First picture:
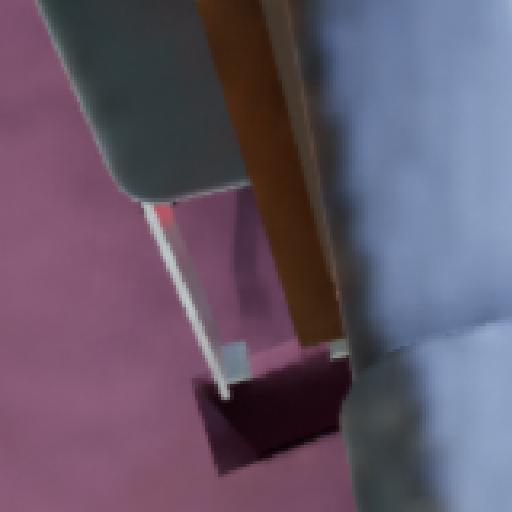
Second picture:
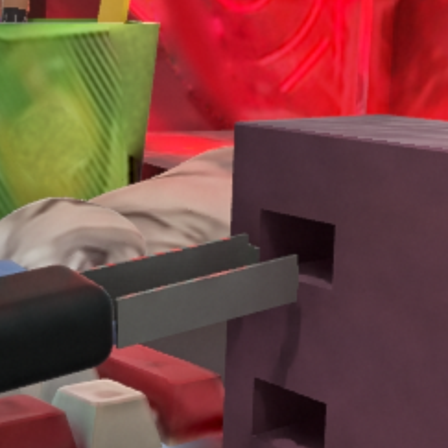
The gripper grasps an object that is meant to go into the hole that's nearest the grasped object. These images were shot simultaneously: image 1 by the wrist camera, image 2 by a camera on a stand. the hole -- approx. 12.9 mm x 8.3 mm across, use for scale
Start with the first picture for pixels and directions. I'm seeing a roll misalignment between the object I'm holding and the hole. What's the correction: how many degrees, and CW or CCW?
5° CCW

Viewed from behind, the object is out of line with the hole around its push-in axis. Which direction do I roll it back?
Counterclockwise

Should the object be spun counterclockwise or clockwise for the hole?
Counterclockwise

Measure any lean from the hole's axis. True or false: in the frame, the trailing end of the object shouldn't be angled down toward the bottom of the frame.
False

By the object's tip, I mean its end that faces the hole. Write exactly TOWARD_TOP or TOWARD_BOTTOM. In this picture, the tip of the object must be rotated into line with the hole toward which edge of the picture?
TOWARD_TOP

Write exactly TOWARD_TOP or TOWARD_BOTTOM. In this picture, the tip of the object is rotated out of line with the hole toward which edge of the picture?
TOWARD_BOTTOM

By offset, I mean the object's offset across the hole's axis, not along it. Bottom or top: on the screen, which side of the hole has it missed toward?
top

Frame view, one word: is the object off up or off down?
up

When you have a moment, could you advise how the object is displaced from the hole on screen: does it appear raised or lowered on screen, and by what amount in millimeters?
Raised, 2.7 mm

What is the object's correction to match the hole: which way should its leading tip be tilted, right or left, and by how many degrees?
Right, 5 degrees

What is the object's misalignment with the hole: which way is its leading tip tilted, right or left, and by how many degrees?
Left, 5 degrees

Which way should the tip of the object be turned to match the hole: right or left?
Right

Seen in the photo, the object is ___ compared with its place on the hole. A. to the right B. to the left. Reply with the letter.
A
